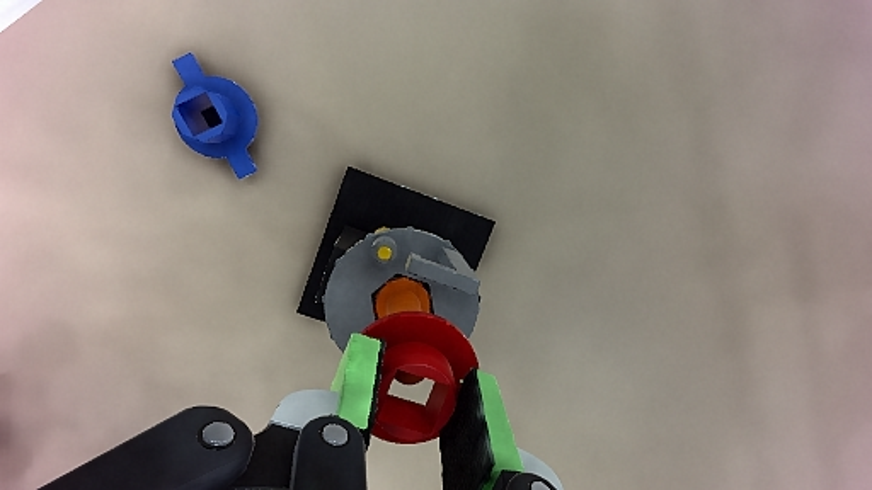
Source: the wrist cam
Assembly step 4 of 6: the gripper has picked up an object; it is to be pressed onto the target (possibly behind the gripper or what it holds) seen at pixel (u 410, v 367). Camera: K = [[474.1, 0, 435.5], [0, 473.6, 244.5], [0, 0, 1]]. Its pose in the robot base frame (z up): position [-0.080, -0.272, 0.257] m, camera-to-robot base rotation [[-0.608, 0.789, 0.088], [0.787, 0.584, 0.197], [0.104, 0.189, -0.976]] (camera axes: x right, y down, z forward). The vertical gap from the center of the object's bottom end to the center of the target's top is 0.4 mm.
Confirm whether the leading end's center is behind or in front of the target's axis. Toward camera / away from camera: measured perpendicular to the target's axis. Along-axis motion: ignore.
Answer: Behind

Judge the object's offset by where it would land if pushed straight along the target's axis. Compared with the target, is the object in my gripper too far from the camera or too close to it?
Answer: It's too far from the camera.
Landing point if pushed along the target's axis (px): (410, 374)
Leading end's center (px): (410, 375)

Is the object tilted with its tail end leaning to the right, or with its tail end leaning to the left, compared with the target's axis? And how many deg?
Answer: 0°

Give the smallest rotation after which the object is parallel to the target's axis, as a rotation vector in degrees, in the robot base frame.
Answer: [0, 0, 0]
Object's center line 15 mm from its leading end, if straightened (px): (413, 401)

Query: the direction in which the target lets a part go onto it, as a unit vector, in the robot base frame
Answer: [0.00, 0.00, -1.00]
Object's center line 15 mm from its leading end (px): (413, 400)
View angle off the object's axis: 26°
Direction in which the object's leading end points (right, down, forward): [-0.11, -0.18, 0.98]
